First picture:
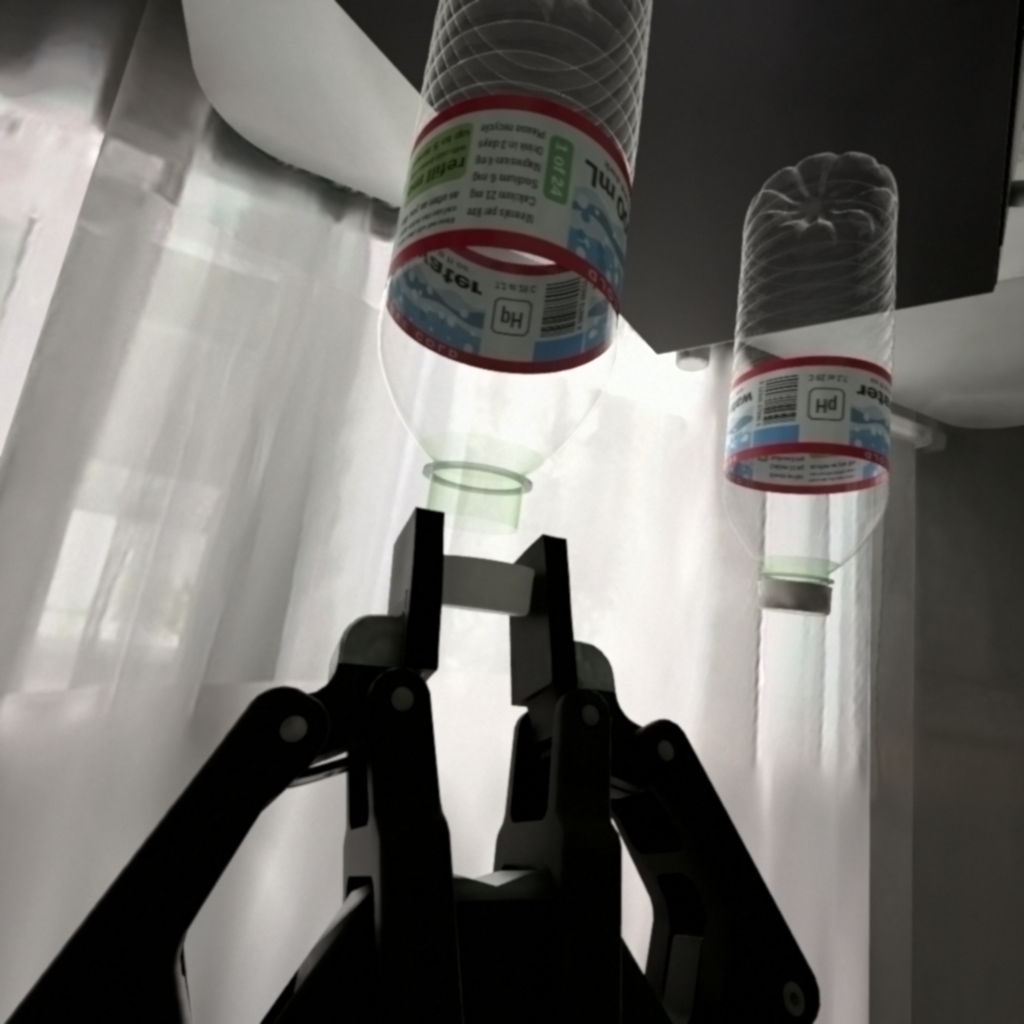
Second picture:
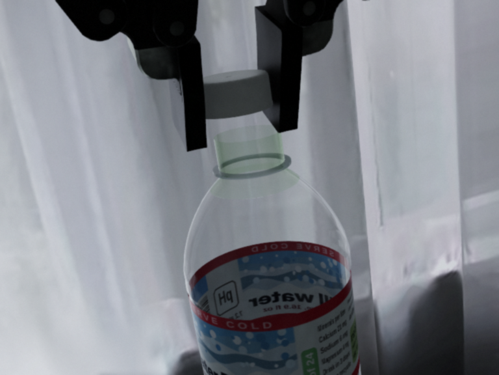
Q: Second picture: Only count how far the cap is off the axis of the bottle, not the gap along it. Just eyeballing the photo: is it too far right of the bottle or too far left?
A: It's too far left.
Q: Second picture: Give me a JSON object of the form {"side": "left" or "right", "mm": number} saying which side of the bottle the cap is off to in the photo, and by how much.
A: {"side": "left", "mm": 3.4}
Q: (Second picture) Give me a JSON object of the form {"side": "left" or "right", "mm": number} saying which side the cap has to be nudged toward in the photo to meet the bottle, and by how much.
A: {"side": "right", "mm": 3.4}
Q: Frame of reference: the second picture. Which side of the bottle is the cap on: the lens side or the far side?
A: the lens side
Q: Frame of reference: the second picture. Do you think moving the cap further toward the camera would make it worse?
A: Yes
